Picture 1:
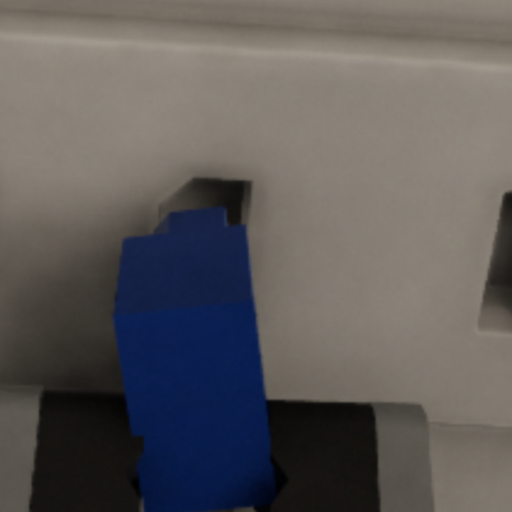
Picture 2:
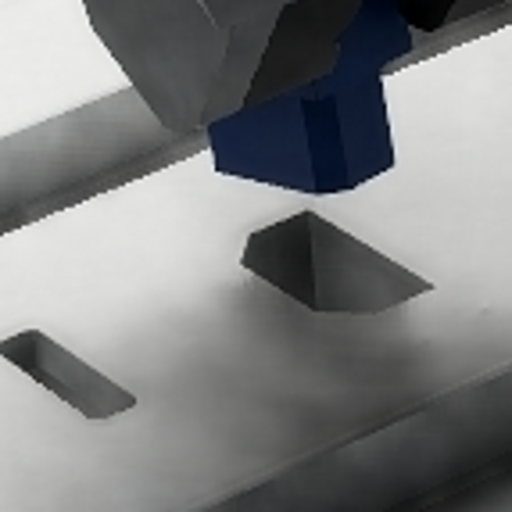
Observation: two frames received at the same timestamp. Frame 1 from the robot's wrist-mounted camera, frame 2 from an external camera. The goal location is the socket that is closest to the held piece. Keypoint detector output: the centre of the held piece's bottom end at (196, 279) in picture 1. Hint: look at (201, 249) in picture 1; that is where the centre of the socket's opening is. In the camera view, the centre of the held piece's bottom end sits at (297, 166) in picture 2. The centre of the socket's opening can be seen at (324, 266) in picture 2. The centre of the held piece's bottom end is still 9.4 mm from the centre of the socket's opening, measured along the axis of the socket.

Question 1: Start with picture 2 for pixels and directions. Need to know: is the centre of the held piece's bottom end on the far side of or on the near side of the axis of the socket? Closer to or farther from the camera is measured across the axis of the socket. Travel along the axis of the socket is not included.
Far side
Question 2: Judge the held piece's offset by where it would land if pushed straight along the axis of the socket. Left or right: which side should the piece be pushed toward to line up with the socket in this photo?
right
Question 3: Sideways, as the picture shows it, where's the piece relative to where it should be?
Too far left
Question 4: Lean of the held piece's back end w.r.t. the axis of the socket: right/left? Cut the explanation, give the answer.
Left
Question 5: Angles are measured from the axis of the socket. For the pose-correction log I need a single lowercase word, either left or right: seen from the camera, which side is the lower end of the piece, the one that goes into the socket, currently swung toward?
right
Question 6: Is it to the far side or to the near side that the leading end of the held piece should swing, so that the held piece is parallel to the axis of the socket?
Far side
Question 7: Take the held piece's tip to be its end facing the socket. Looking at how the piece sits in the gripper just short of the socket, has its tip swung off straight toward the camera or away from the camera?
Its tip has swung 7° toward the camera.
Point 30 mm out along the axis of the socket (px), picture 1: (198, 421)
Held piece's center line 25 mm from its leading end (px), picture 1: (197, 404)
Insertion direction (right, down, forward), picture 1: [0.00, -0.46, 0.89]
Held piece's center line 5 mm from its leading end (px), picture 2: (288, 114)
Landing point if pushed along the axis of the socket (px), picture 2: (305, 259)
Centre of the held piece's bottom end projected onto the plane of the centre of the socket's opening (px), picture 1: (197, 233)
